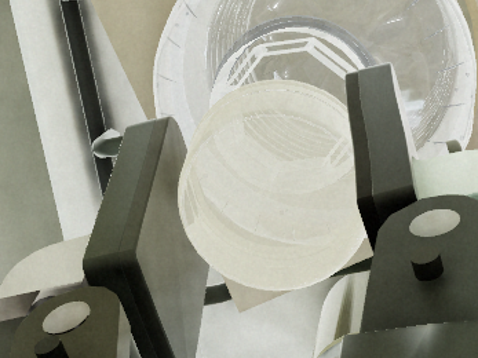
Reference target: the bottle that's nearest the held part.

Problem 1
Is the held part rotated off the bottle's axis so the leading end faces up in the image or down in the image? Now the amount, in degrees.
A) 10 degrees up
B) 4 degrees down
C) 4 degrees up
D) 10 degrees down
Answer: A

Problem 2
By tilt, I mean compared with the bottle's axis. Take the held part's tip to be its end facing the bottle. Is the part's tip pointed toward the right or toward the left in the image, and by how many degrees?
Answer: Toward the left, 3°

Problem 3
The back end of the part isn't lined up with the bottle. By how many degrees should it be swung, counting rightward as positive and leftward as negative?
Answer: -3°

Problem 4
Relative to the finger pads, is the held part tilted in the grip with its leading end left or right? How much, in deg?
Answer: 0 degrees

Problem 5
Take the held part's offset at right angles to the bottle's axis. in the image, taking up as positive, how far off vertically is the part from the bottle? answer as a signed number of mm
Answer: -7.9 mm

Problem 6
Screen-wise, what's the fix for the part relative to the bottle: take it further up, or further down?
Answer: Take it further up on the screen.

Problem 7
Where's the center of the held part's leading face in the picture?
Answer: x=279, y=169

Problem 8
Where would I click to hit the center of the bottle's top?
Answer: x=290, y=112

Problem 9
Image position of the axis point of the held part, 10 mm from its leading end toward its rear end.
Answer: x=275, y=194

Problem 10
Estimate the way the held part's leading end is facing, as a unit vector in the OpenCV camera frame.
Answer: [0.06, -0.21, 0.98]

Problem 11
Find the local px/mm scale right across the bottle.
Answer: 6.6

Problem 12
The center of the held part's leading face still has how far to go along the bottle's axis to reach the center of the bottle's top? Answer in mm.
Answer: Unclear when looking along the axis: probably 0 to 10 mm. A look from the side would help.

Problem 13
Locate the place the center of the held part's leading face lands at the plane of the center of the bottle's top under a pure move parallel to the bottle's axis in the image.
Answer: x=282, y=164
